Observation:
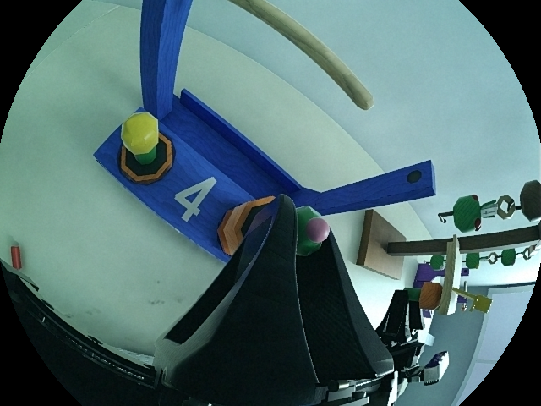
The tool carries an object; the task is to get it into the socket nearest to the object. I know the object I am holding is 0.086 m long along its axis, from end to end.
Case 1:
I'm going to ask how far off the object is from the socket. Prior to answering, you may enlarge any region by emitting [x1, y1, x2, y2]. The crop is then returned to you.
[170, 110, 360, 300]
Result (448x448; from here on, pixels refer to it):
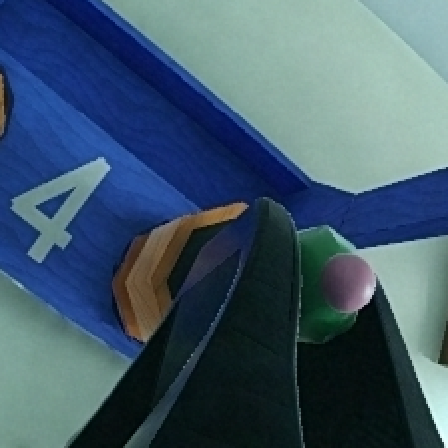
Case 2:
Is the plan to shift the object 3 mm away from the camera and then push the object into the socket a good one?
Yes. It's already straight, so go ahead.
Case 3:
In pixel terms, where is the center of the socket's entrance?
(180, 291)
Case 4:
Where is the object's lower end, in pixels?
(175, 290)
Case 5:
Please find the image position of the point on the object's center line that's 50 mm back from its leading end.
(253, 287)
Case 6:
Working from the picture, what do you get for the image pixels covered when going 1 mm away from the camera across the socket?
2.8
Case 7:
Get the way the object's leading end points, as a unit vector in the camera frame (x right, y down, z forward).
[-0.47, 0.16, 0.87]
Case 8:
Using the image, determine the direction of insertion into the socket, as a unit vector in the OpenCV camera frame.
[-0.47, 0.16, 0.87]
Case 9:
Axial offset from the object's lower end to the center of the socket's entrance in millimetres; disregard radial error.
3 mm
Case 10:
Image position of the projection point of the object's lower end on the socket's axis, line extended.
(184, 291)
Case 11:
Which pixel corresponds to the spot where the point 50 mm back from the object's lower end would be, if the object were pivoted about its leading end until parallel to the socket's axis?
(254, 287)
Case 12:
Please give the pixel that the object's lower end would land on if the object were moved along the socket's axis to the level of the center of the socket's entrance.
(172, 290)
